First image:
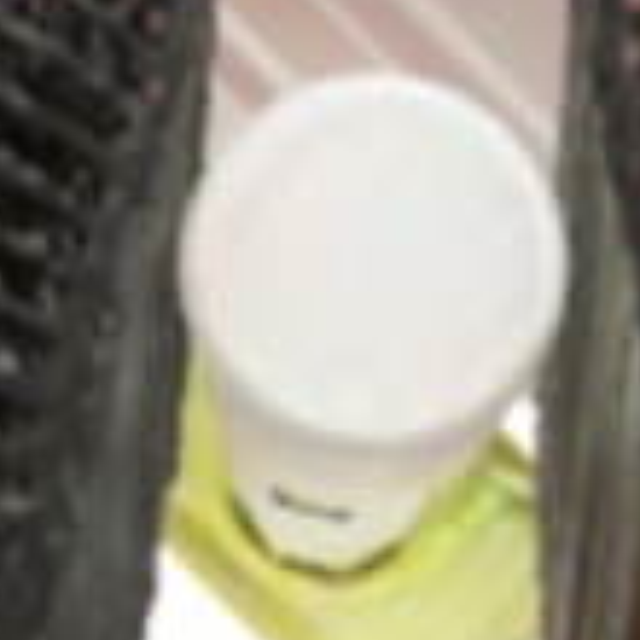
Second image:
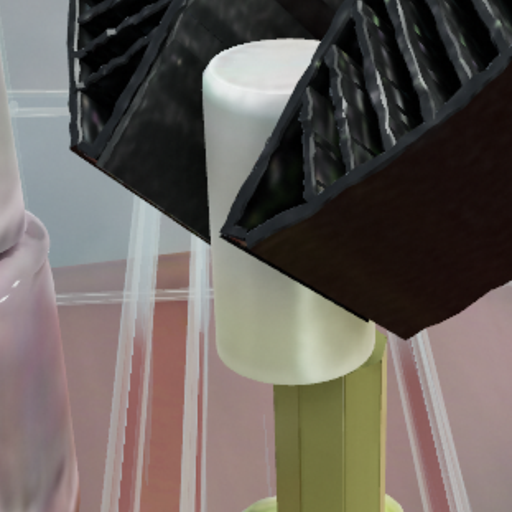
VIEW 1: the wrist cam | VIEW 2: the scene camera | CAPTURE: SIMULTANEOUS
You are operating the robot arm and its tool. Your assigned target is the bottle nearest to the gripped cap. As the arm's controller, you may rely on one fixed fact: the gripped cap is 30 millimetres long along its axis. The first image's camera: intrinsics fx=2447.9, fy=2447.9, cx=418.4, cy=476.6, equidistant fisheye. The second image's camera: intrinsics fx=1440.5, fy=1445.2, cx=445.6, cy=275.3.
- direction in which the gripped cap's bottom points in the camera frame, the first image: [-0.05, 0.09, 1.00]
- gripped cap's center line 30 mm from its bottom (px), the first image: [374, 257]
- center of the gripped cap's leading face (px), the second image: [296, 341]
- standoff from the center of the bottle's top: 1.6 mm
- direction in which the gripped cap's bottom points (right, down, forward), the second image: [-0.02, 0.88, 0.48]
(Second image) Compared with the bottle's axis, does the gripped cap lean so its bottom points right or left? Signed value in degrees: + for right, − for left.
1
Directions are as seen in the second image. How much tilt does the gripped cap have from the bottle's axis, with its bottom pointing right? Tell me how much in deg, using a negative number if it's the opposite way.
1
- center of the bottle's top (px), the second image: [330, 344]
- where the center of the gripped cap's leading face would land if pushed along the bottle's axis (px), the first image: [358, 362]
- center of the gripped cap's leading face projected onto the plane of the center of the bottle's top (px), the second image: [296, 355]
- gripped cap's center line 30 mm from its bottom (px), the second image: [287, 65]
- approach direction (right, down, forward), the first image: [-0.04, 0.08, 1.00]
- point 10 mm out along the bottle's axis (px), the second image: [329, 260]
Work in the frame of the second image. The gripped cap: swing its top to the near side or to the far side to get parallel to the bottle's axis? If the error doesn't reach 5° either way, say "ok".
ok
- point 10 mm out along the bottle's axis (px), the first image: [332, 413]
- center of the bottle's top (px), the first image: [331, 433]
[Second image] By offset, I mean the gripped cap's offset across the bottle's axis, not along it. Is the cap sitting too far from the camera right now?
No
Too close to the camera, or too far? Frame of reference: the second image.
Too close.
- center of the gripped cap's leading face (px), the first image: [359, 358]
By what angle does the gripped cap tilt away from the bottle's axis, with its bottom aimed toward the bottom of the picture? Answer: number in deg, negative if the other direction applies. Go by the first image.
0
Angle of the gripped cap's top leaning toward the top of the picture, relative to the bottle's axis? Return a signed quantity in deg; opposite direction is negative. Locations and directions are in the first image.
0
